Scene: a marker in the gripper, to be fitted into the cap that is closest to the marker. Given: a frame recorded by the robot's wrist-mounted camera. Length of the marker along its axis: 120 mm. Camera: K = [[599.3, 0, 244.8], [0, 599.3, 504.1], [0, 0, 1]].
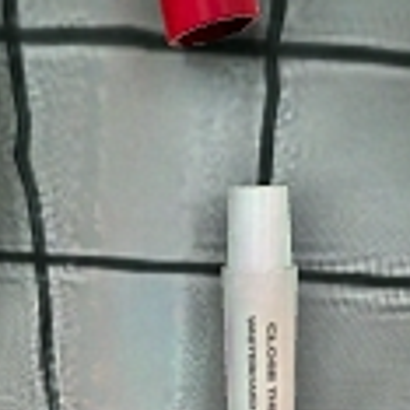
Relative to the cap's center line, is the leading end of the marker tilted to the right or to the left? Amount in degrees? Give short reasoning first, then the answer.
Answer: Leading end at [258, 186]
30 mm back along its center line: [260, 346]
If it were straight, that would be at [289, 342]
The difference has a component of 29.5 px to the left
At about 4.74 px/mm, that's 29.5 / 4.74 = 6.2 mm
Its tail end leans asin(6.2 / 30) = 12° that way, so its leading end points to the right
=> Right, 12°
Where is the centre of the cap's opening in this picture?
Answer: [214, 31]
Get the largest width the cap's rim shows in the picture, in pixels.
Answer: 80 px
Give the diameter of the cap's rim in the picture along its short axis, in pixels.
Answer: 16 px
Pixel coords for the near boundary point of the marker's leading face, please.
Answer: [258, 187]
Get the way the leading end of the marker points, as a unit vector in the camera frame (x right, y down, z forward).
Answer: [-0.02, -0.87, -0.49]
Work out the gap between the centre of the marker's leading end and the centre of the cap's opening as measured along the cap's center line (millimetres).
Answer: 24.3 mm
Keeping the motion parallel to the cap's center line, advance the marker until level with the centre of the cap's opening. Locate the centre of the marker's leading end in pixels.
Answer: [226, 28]
